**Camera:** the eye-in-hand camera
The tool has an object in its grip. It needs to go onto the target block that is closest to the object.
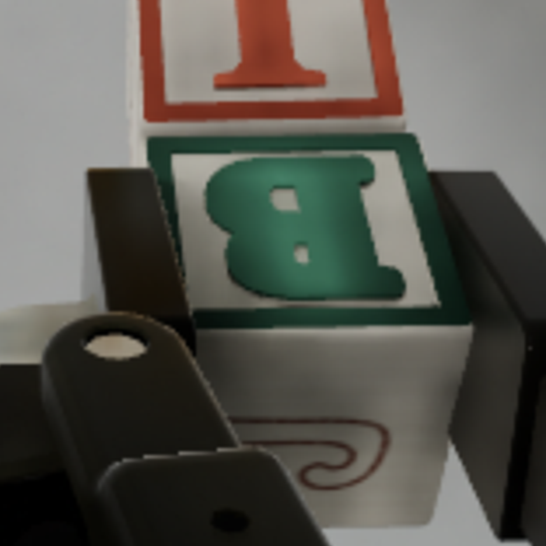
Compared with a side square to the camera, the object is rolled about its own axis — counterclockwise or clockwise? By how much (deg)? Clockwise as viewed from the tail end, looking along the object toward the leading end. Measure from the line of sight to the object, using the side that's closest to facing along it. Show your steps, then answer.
Across its leading end, its midline runs from [134, 236] to [401, 233]
Square to the camera, that would run from [136, 257] to [402, 211]
So it's rolled about 12° clockwise
Answer: 12° clockwise
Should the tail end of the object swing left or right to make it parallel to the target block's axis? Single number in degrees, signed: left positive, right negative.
3
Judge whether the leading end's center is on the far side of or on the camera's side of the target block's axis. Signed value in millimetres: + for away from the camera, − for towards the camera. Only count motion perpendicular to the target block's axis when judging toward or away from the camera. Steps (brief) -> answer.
Leading end at [268, 234], target block at [263, 199]
Gap along the axis ≈ 8.2 mm
Pushed straight on, it lands at [262, 175]
Its miss has a component of 24.3 px towards the camera
Scale that way ≈ 4.77 px/mm
Offset = 24.3 / 4.77 = 5.1 mm
Answer: -5.1
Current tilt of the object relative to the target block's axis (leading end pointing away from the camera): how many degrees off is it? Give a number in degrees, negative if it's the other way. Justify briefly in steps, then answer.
If it were straight, the object would be seen about 58° from end-on
It's seen about 43° from end-on
Its tail end leans 58 - 43 = 15° towards the camera, so its leading end points away from the camera
Answer: 15
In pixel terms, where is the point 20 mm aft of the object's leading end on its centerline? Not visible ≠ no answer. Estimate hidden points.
[291, 363]
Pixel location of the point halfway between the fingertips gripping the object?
[280, 259]
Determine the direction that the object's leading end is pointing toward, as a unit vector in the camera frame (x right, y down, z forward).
[-0.01, -0.65, 0.76]
